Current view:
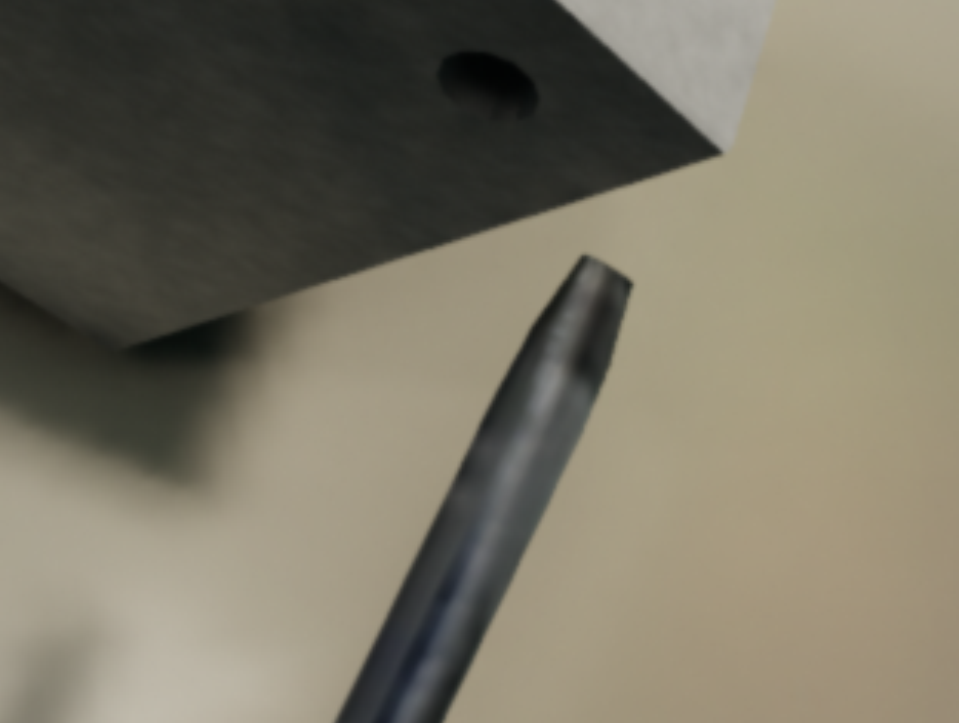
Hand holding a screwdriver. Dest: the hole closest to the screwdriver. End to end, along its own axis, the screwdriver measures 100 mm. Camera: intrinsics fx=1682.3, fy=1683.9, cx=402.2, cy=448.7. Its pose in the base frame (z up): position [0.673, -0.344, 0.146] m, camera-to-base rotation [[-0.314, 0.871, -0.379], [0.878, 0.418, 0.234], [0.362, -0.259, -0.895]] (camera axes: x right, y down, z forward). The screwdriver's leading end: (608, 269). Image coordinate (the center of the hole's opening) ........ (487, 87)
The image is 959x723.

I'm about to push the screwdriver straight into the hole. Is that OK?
Not yet. Tilt the screwdriver's rear end 7° right and 12° closer to the camera, pivoting on its leading end. Shift the screwdriver 10 mm left and 4 mm farther from the camera. Then guide it straight in.
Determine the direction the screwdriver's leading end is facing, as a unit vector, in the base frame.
[-0.97, 0.06, 0.24]
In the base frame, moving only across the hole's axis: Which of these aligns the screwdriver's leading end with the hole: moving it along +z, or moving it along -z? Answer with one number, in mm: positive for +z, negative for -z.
-6
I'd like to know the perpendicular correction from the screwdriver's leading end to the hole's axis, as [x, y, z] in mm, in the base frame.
[0.0, -8.4, -6.3]
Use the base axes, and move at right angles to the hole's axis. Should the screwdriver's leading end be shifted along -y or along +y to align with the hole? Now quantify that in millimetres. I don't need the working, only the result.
-y, 8 mm
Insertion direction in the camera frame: [0.31, -0.87, 0.38]
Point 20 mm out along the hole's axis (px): (380, 376)
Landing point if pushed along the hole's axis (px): (660, 106)
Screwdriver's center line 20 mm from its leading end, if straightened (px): (501, 602)
